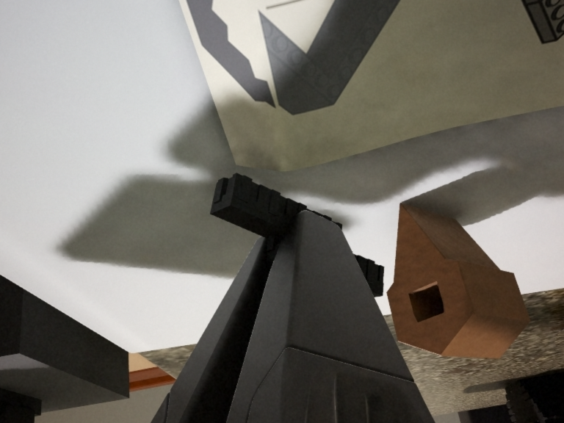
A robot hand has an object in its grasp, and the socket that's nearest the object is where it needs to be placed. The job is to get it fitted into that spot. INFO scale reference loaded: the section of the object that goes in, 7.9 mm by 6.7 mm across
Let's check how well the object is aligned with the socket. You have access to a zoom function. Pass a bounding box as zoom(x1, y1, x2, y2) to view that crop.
zoom(340, 200, 510, 370)
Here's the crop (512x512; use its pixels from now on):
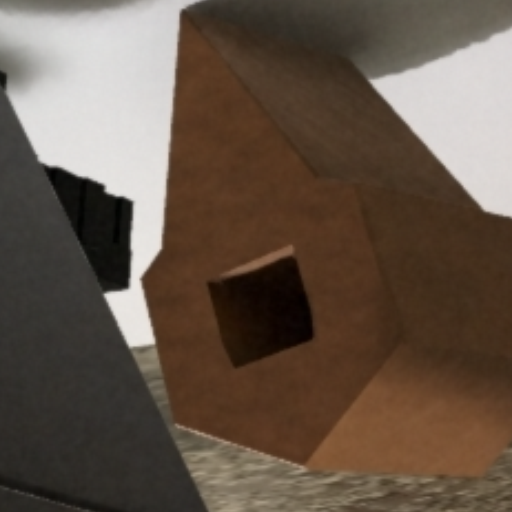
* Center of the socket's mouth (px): (260, 308)
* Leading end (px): (100, 252)
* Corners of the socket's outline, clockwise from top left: (206, 280), (292, 244), (318, 337), (229, 371)
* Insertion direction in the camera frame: [0.77, 0.18, 0.61]
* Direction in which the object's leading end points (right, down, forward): [0.77, 0.36, 0.53]
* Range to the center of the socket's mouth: 14.4 cm
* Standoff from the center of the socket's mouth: 2.09 cm
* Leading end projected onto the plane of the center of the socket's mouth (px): (270, 279)
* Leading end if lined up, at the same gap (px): (89, 285)
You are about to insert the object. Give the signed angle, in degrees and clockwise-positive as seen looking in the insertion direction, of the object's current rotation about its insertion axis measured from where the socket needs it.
+13°
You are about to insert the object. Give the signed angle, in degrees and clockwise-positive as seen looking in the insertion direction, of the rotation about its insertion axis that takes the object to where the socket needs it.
-13°
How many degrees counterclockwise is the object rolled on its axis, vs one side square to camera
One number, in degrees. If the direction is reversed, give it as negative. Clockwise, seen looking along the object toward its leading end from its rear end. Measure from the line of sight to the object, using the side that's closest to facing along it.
25
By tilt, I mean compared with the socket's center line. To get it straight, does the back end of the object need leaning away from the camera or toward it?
Toward the camera
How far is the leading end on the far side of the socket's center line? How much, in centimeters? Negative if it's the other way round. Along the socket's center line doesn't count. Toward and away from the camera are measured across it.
-0.06
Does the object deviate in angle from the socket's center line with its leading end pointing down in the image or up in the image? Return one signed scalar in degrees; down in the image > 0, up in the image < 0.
11
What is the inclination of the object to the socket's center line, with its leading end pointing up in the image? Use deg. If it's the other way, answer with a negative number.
-11
